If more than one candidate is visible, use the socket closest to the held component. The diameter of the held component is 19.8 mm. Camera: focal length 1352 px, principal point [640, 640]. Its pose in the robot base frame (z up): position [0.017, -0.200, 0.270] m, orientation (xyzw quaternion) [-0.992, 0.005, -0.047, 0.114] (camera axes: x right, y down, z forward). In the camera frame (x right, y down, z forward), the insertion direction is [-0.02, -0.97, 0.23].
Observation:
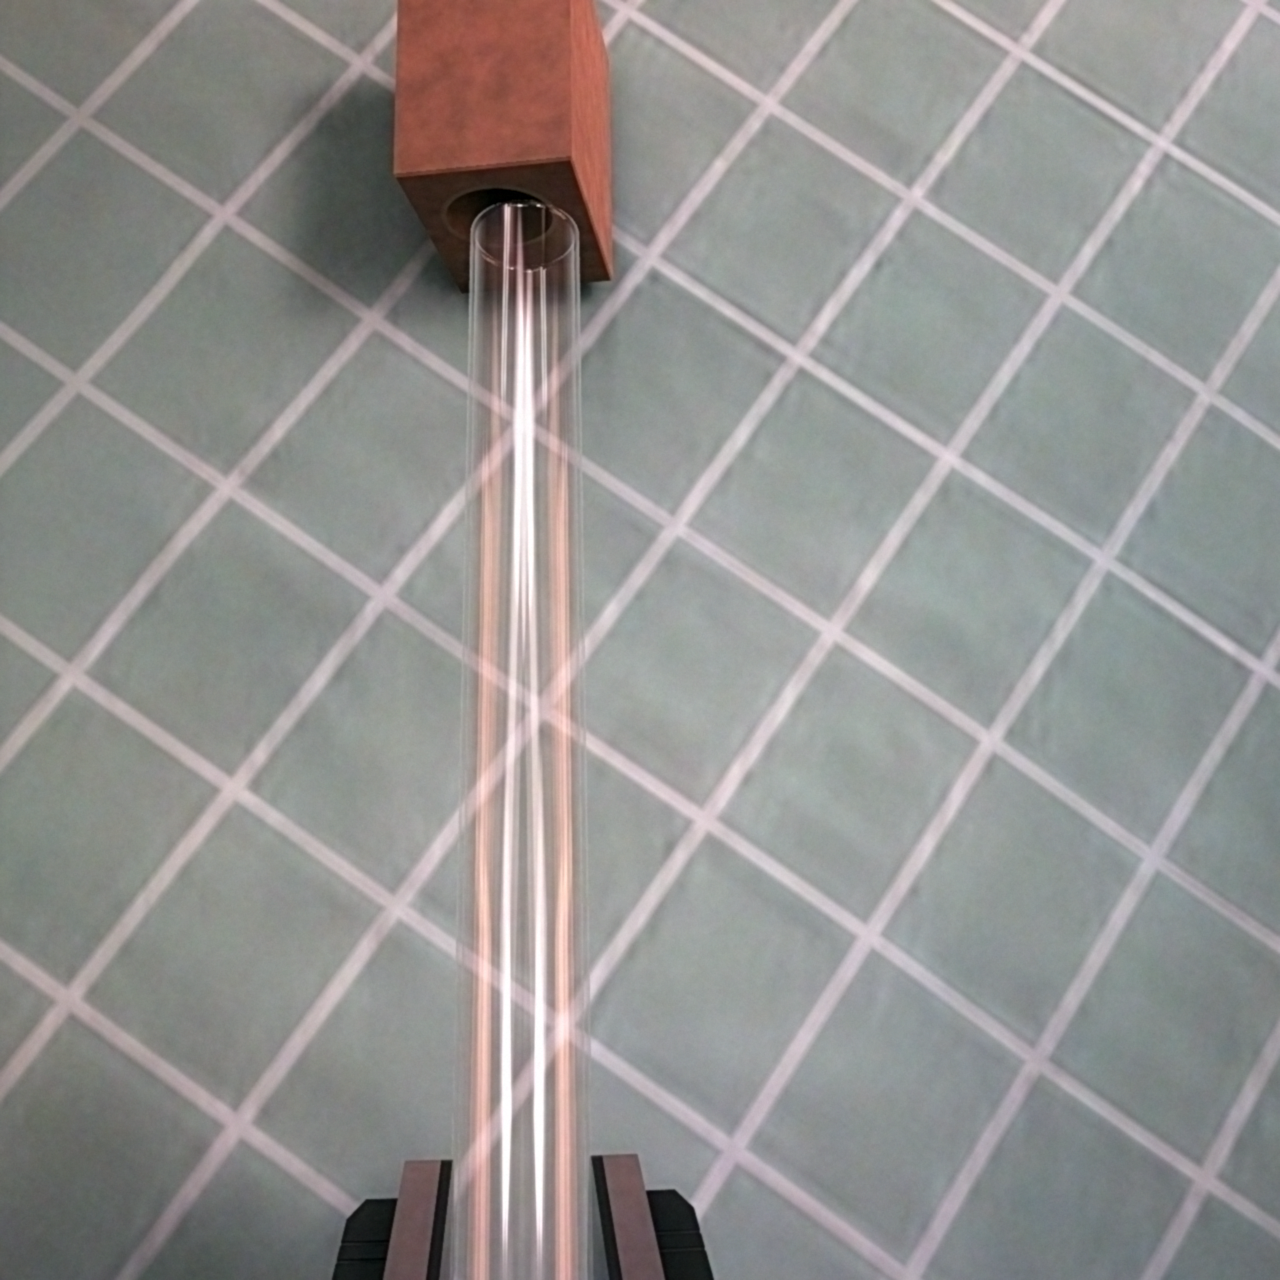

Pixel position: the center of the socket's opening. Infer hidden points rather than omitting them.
[499, 217]

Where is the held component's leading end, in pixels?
[525, 234]

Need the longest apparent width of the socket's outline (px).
107 px

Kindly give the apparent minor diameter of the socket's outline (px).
56 px

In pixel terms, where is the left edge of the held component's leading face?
[470, 232]

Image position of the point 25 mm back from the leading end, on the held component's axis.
[524, 349]

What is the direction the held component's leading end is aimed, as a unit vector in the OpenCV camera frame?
[-0.03, -0.93, 0.36]

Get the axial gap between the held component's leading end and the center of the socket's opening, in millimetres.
10.5 mm

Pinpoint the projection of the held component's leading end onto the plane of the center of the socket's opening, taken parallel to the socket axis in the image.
[524, 182]

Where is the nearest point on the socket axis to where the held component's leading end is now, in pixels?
[499, 266]

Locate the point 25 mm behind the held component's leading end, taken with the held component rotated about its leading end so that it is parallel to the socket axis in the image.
[525, 359]

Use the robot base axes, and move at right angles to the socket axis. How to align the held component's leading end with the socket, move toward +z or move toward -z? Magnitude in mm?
-z, 12.4 mm

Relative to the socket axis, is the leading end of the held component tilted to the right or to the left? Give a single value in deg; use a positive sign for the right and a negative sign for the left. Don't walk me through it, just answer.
0

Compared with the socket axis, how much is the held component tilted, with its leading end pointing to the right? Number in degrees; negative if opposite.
0

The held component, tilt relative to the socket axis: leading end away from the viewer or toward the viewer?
Away

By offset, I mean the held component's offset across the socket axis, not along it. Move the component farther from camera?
Yes

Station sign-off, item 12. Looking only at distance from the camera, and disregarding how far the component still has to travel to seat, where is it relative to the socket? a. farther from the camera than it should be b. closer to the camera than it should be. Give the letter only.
b

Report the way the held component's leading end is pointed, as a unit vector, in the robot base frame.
[0.01, 0.99, -0.14]

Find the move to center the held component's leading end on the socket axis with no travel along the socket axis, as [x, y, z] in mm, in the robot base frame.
[-4.8, 0.0, -12.4]

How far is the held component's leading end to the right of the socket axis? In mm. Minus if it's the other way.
4.8

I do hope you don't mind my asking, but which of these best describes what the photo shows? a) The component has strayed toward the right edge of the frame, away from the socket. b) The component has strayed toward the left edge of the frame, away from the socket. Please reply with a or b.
a
